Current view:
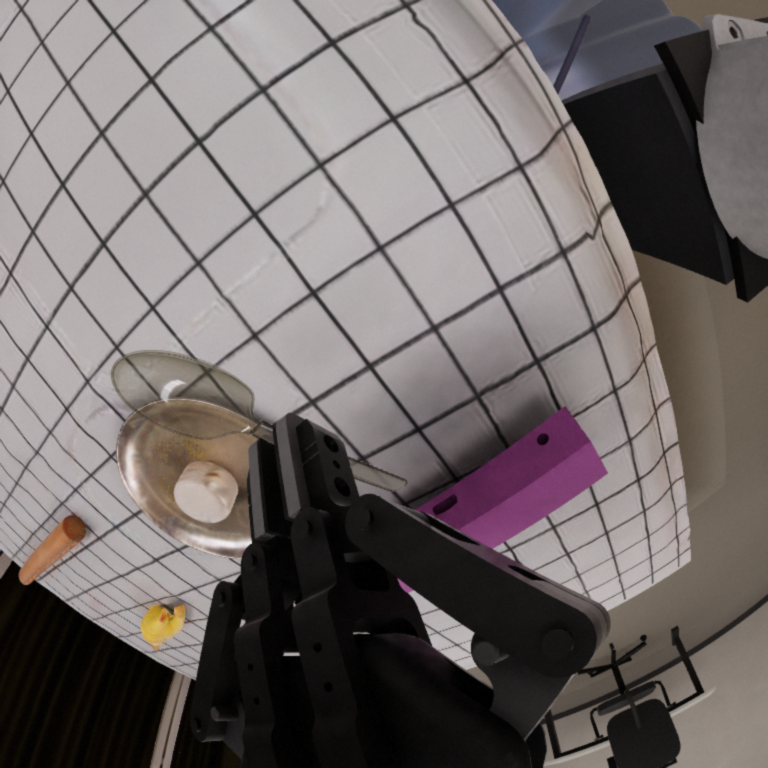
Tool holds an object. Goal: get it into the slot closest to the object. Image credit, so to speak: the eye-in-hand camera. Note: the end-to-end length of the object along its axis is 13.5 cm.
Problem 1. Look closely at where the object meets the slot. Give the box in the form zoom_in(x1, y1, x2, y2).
zoom_in(330, 410, 490, 570)
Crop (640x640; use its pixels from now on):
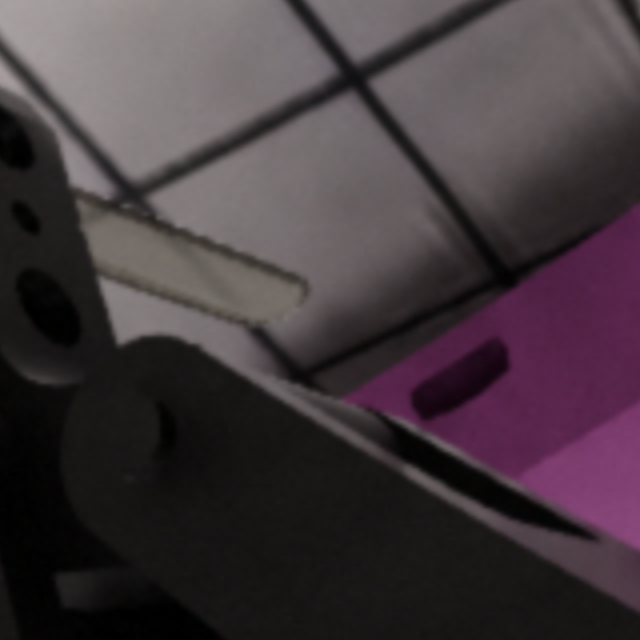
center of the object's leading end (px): [293, 310]
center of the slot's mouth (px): [460, 382]
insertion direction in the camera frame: [0.63, 0.48, 0.61]
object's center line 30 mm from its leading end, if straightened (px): [123, 226]
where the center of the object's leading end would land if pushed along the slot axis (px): [398, 360]

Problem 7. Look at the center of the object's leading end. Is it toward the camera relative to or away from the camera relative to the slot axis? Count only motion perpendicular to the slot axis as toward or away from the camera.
away

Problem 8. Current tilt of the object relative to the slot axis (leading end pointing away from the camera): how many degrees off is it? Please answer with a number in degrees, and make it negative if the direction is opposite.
5
